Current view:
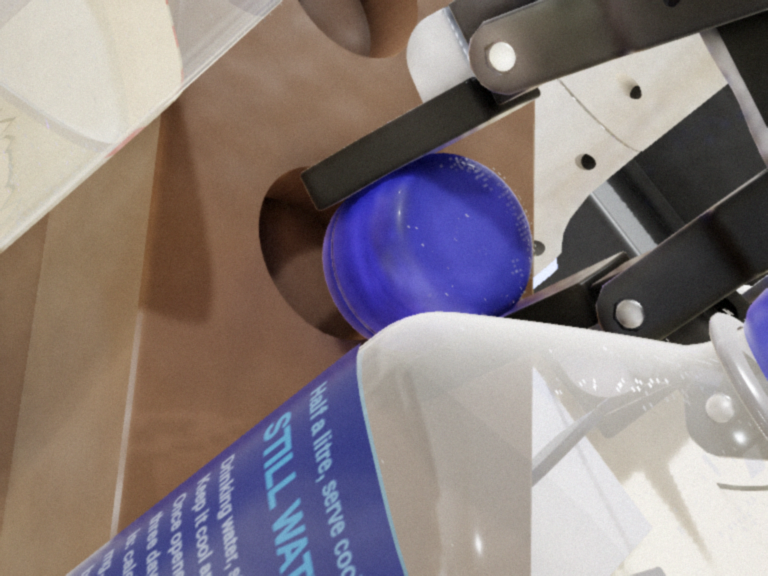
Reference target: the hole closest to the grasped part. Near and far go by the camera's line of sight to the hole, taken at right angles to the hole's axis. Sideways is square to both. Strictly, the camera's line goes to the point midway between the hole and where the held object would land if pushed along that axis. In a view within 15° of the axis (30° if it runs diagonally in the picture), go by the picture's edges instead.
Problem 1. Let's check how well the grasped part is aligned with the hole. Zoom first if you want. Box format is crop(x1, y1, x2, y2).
crop(170, 100, 580, 510)
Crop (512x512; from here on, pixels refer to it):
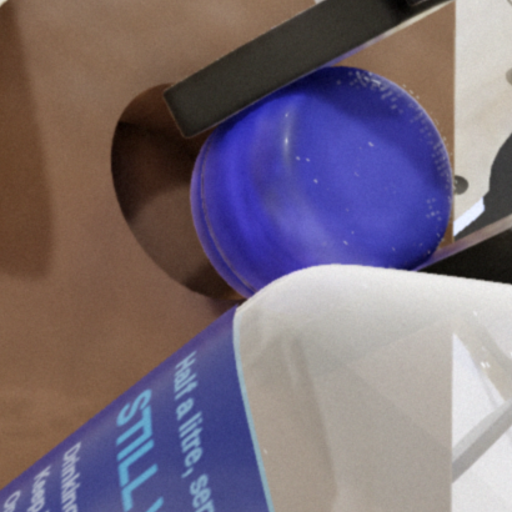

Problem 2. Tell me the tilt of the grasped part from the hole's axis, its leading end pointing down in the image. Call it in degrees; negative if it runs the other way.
-1

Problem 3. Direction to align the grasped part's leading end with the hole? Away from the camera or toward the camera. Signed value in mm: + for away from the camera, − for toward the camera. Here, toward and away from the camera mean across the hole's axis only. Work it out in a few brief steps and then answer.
Leading end at (277, 213), hole at (205, 191)
Gap along the axis ≈ 8.5 mm
Pushed straight in, it lands at (238, 235)
Its miss has a component of 7.8 px away from the camera
Scale that way ≈ 5.08 px/mm
Offset = 7.8 / 5.08 = 1.5 mm
Answer: -1.5

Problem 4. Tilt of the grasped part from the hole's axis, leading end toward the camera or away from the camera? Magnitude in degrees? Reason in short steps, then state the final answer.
If it were straight, the grasped part would be seen about 47° from end-on
It's seen about 36° from end-on
Its rear end leans 47 - 36 = 11° toward the camera, so its leading end points away from the camera
Answer: Away, 11°
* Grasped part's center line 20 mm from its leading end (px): (359, 172)
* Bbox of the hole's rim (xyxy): [111, 82, 293, 299]
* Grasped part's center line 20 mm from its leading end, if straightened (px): (375, 160)
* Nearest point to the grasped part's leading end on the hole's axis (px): (243, 169)
